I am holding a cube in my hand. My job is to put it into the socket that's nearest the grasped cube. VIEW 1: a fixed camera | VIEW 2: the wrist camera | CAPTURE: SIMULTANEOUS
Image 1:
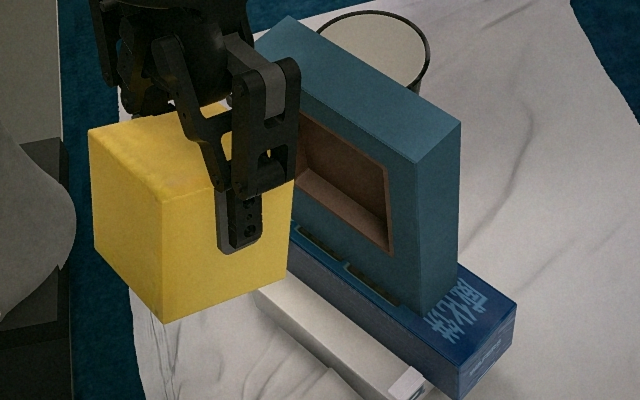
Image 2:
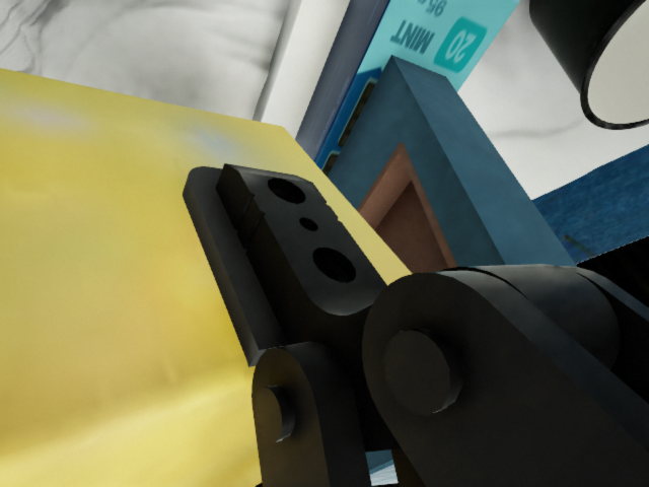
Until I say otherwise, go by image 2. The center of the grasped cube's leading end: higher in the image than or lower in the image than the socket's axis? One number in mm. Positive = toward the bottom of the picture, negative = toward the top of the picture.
6.0
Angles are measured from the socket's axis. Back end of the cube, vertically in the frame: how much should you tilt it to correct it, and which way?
12°, up
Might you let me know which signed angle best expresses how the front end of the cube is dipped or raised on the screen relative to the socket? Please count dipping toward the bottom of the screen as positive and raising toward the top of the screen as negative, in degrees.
-12°
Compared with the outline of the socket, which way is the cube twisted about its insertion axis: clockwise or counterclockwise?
It's twisted counterclockwise.
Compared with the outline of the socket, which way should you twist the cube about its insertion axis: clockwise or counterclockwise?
Twist it clockwise.
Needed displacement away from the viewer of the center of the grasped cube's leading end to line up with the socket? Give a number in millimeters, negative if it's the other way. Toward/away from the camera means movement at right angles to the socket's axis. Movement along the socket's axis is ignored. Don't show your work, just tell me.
24.0
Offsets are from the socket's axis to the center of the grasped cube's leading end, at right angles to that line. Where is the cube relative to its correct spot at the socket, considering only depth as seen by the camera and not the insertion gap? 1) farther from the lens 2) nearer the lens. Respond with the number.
2
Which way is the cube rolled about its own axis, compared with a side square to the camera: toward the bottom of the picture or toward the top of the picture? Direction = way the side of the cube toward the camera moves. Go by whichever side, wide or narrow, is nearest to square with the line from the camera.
Up
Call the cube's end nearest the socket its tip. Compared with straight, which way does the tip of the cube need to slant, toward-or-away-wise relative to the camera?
Toward the camera
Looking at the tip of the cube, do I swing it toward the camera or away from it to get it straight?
Toward
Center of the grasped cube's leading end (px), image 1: (251, 187)
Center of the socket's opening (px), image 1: (333, 175)
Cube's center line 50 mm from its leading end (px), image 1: (164, 216)
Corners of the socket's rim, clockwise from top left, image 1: (273, 93), (382, 168), (390, 253), (292, 181)
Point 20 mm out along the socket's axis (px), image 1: (306, 199)
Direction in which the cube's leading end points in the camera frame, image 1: [0.78, -0.28, 0.55]
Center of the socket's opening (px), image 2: (374, 285)
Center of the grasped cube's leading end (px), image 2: (293, 293)
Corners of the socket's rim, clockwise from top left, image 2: (399, 151), (473, 326), (349, 415), (324, 264)
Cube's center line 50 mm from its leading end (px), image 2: (102, 326)
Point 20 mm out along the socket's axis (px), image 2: (328, 279)
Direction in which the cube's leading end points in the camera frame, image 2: [0.73, -0.04, 0.68]
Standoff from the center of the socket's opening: 41.1 mm
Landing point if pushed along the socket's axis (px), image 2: (408, 306)
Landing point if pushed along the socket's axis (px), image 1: (307, 138)
